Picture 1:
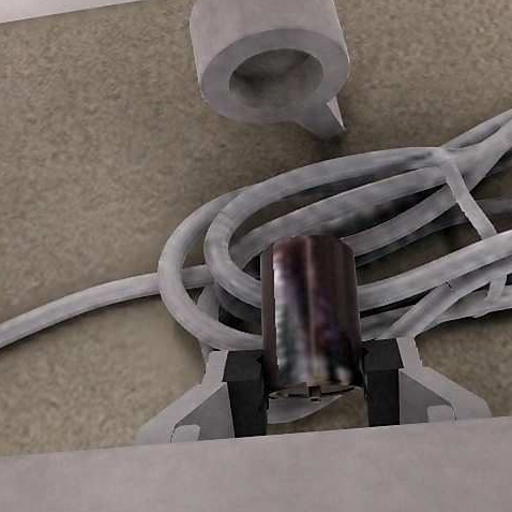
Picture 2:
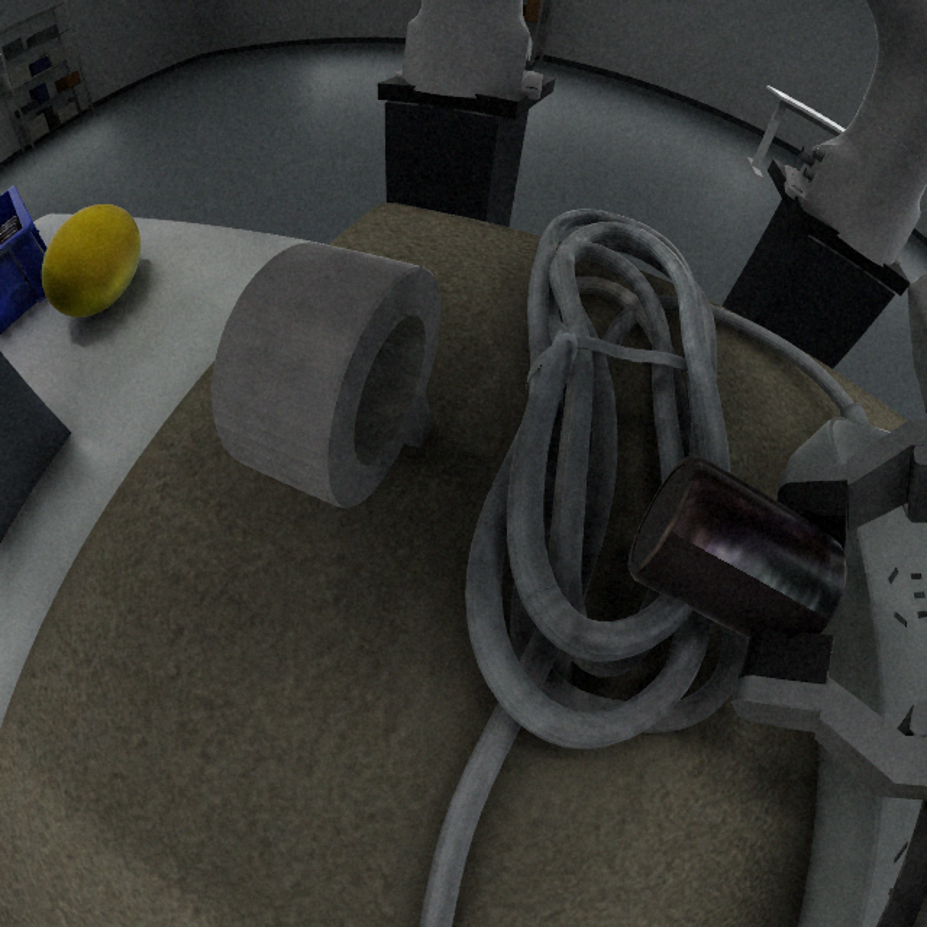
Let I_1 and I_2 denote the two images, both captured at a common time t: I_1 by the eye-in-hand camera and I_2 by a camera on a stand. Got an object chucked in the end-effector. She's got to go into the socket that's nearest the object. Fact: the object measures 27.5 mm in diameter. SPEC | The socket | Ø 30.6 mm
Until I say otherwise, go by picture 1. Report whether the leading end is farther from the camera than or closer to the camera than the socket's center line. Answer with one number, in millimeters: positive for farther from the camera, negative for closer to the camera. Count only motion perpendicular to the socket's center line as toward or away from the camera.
5.0
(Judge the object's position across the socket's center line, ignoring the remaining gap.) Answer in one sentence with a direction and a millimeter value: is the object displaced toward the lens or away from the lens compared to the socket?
It is displaced 5.0 mm away from the lens.
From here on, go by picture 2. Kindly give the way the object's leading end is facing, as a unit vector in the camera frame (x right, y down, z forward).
[-0.87, -0.46, 0.19]
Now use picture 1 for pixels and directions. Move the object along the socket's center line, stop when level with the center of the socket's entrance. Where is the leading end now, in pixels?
[272, 91]
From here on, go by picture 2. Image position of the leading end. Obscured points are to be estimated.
[659, 513]
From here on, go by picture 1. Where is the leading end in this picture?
[307, 250]
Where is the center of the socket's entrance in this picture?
[276, 81]
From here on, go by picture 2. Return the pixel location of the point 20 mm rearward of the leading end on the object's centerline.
[738, 557]
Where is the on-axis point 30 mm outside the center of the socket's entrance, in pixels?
[541, 444]
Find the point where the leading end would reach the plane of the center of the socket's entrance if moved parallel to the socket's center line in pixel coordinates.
[390, 413]
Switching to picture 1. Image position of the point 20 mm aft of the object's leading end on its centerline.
[310, 316]
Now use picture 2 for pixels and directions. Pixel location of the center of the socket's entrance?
[393, 391]
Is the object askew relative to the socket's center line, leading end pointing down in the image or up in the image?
up
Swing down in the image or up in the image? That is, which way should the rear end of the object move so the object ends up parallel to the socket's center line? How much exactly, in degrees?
7 deg up
